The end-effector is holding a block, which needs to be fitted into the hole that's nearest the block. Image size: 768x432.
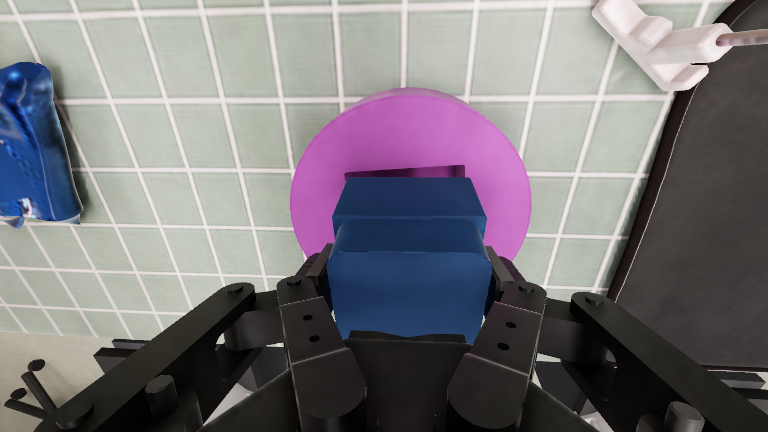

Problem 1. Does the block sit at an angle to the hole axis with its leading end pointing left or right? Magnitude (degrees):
0°

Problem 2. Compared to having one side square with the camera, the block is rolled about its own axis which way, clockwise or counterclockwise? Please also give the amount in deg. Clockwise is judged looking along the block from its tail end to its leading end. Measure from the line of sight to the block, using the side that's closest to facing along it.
0°

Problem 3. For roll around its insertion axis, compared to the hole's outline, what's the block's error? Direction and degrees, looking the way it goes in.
Clockwise 4°

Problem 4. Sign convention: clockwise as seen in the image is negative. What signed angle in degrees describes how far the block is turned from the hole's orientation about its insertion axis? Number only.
-4

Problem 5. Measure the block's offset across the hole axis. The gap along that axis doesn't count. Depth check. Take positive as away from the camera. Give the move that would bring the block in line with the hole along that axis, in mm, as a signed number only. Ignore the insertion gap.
+2.3

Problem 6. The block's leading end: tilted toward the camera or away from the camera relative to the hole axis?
Toward

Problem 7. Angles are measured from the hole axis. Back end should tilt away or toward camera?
toward

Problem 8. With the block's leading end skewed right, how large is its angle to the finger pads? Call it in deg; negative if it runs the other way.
0

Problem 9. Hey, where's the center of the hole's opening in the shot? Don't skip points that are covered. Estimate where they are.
(406, 221)

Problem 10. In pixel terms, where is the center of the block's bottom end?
(407, 228)

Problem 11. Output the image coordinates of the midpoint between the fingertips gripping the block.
(407, 263)

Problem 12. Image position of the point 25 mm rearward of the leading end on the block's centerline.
(407, 256)

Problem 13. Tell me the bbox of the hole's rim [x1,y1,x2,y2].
[343, 164, 465, 268]

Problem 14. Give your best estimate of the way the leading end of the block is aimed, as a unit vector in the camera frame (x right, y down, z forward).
[0.07, -0.52, 0.85]

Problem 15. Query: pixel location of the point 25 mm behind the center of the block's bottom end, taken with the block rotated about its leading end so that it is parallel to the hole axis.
(407, 254)

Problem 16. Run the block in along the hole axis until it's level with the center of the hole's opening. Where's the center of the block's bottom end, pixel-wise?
(407, 218)

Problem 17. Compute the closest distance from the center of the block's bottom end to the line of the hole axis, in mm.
2.3

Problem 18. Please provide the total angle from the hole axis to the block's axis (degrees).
4
